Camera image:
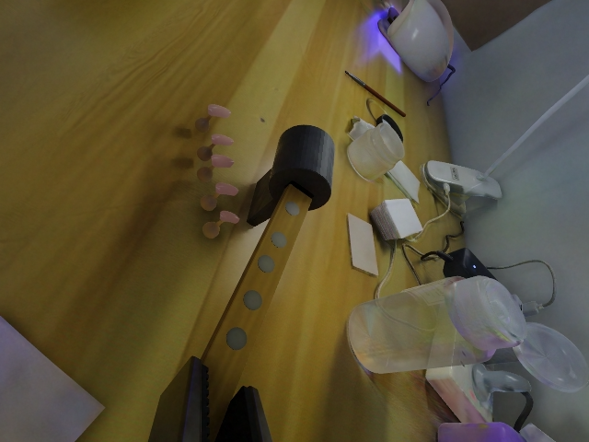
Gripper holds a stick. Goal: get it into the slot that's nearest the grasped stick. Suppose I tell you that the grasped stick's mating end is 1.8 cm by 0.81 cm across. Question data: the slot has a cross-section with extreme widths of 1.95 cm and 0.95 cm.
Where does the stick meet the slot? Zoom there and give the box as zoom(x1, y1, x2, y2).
zoom(210, 160, 360, 310)
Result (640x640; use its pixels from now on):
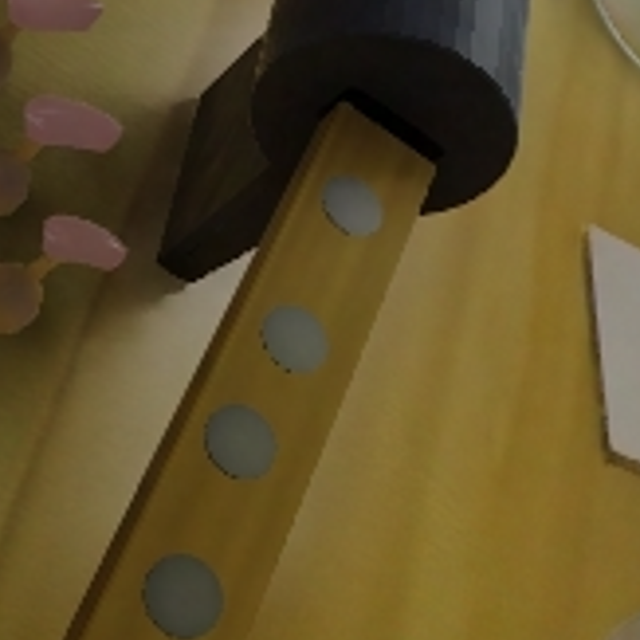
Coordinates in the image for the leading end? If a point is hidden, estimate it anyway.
x=378, y=144
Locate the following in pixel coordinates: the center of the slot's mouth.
x=382, y=132
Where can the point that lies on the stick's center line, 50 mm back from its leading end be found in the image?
x=262, y=400
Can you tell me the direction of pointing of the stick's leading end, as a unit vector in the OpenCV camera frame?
[0.30, -0.71, 0.64]
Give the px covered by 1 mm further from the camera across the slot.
4.4
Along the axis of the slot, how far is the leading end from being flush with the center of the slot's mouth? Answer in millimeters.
2 mm
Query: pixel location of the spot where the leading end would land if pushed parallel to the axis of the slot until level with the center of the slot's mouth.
x=380, y=133
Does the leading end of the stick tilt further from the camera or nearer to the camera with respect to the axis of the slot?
Further
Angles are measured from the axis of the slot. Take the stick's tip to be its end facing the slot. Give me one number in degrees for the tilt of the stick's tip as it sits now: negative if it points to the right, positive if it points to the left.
-10.8°
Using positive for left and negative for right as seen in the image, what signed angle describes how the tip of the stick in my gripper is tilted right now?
-10.8°
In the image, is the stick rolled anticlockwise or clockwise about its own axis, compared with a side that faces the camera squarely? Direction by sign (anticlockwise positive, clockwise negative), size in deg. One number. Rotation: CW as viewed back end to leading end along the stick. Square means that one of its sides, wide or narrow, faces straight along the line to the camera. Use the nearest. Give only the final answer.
-15.3
